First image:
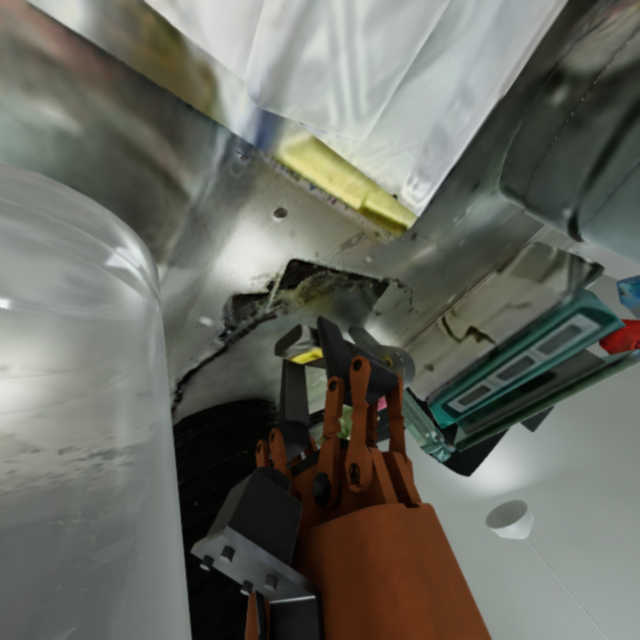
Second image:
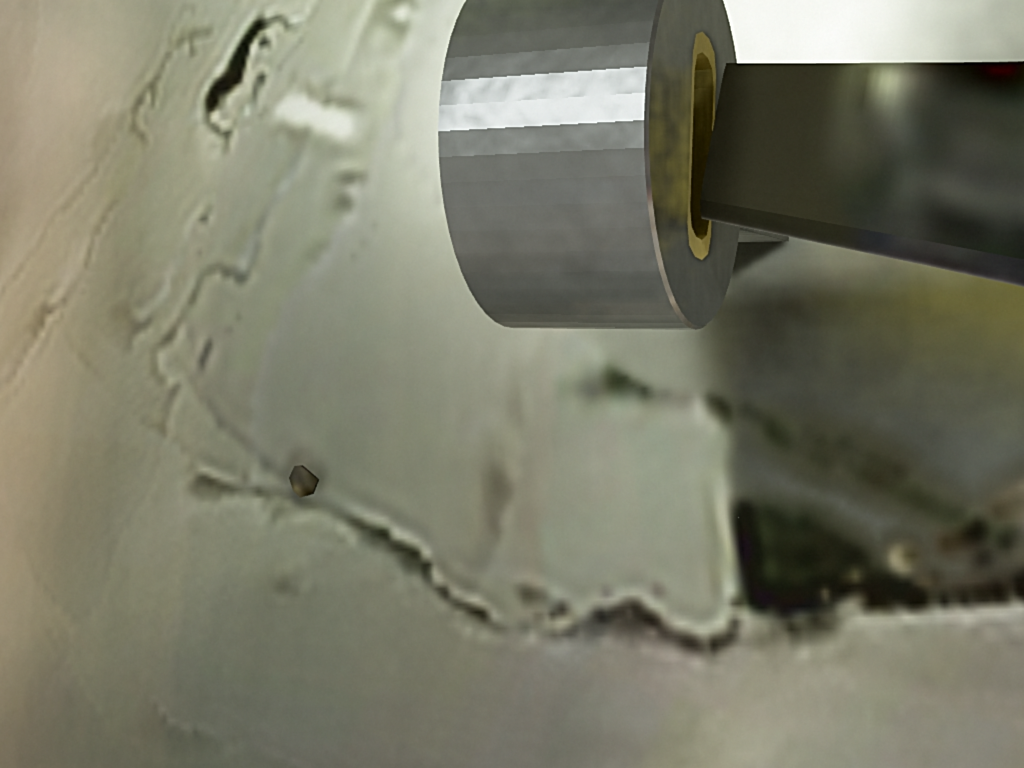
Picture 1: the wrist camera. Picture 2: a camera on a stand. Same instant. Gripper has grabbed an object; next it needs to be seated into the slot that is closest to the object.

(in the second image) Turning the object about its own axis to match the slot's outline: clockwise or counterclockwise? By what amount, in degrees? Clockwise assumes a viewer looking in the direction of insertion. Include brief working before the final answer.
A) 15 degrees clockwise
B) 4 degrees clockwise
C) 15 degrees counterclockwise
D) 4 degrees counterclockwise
Across its leading end, its midline runs from (700, 215) to (728, 68)
Matched to the slot, that would run from (702, 221) to (726, 60)
So it's rolled about 15° clockwise
=> C
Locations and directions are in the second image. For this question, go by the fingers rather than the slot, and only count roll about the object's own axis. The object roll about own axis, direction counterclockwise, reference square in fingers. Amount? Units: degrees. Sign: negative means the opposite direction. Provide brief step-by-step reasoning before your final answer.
Across its leading end, its midline runs from (700, 215) to (728, 68)
Square in the fingers, that would run from (702, 220) to (727, 61)
So it's rolled about 11° clockwise
=> -11
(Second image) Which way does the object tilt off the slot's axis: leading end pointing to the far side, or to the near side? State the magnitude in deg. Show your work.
If it were straight, the object would be seen about 76° from end-on
It's seen about 83° from end-on
Its back end leans 83 - 76 = 7° to the far side, so its leading end points to the near side
=> 7 degrees to the near side
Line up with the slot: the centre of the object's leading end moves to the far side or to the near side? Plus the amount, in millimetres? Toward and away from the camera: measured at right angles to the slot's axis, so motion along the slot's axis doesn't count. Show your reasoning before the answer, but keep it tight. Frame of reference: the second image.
The second image: leading end at (714, 141), slot at (702, 146)
The first image: leading end at (379, 369), slot at (380, 368)
Let g be the gap along the axis, d the offset away from the second image's camera, and s the offset downward in the second image
s ≈ -0.8 mm
In the second image it looks 2.2 mm out along the axis: 0.97 g + 0.26 d = 2.2
In the first image it looks 0.4 mm across the axis (down is positive): -0.69 d - 0.72 s = 0.4
Solving: g = 2.2 mm, d = 0.3 mm
=> 0.3 mm to the near side
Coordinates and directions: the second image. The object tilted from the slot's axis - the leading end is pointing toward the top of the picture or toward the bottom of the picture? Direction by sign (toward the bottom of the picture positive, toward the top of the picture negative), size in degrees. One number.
-8
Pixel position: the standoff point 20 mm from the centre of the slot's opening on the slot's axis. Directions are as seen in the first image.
(372, 369)
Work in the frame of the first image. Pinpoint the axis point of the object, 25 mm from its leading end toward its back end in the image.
(369, 365)
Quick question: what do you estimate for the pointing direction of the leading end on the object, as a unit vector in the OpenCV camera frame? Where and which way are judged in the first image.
[0.71, 0.32, 0.62]
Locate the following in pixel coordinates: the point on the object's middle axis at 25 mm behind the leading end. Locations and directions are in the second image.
(863, 156)
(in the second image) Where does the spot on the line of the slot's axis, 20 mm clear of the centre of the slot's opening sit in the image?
(819, 141)
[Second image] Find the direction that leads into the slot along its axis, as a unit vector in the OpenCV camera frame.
[-0.92, -0.02, 0.39]
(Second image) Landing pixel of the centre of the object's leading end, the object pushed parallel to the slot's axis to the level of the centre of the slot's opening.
(702, 141)
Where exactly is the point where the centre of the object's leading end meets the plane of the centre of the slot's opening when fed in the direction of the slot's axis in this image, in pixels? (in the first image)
(380, 368)
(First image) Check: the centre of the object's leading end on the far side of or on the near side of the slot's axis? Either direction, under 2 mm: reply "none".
none
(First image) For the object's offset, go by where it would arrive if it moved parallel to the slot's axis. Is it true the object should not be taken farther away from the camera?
Yes
